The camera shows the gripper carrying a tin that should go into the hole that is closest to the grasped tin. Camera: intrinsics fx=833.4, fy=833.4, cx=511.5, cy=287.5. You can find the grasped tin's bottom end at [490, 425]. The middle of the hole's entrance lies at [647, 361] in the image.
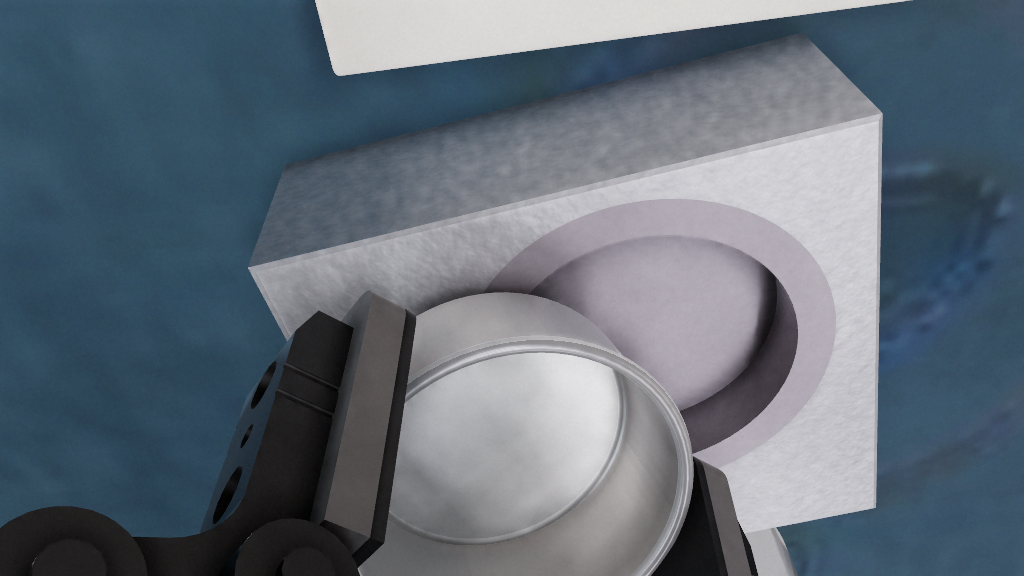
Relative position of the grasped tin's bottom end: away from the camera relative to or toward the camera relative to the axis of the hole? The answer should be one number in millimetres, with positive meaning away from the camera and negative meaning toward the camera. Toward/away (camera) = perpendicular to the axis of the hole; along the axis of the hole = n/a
0
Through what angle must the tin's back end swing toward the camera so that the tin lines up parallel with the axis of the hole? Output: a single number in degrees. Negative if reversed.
-12
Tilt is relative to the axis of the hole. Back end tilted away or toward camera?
toward
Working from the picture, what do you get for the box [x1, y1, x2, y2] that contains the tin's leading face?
[340, 289, 629, 545]
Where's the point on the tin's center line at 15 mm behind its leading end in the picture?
[510, 480]
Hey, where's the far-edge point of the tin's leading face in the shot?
[519, 538]
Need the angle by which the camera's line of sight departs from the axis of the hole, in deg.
43
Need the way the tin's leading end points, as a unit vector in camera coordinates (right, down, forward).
[-0.21, -0.37, 0.90]
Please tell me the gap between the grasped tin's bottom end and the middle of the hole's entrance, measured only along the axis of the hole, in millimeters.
9
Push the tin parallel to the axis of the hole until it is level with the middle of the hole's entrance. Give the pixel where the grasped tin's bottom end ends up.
[488, 388]
